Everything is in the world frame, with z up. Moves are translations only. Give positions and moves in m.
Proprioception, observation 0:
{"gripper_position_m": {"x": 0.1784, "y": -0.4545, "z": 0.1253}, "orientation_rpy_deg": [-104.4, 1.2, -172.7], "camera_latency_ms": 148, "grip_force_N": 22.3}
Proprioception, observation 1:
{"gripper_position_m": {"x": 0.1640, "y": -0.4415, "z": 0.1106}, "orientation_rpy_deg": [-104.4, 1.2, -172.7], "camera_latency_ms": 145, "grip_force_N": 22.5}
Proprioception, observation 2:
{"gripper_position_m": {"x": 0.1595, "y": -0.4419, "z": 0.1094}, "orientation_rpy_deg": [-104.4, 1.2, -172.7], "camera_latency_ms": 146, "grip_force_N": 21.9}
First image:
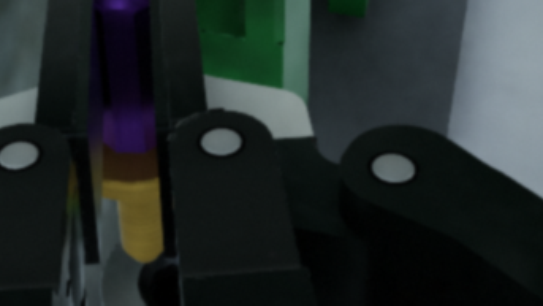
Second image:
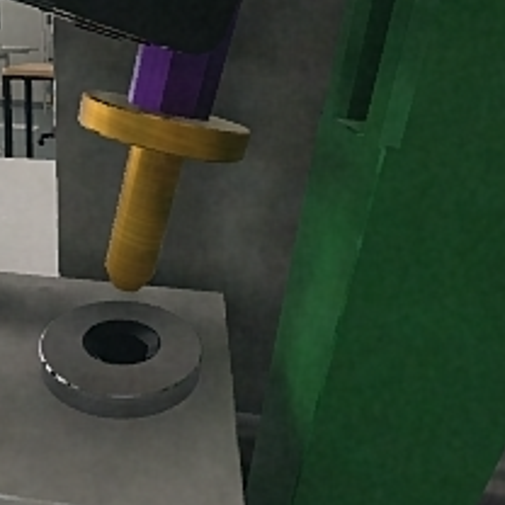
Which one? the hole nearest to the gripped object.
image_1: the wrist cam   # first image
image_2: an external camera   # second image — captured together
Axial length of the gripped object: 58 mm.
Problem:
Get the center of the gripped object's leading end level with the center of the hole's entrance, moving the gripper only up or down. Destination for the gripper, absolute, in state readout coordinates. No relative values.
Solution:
{"x": 0.1595, "y": -0.4419, "z": 0.1017}
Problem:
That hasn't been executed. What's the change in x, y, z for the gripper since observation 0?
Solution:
{"x": -0.0189, "y": 0.0126, "z": -0.0159}
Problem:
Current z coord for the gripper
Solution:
0.1094 m
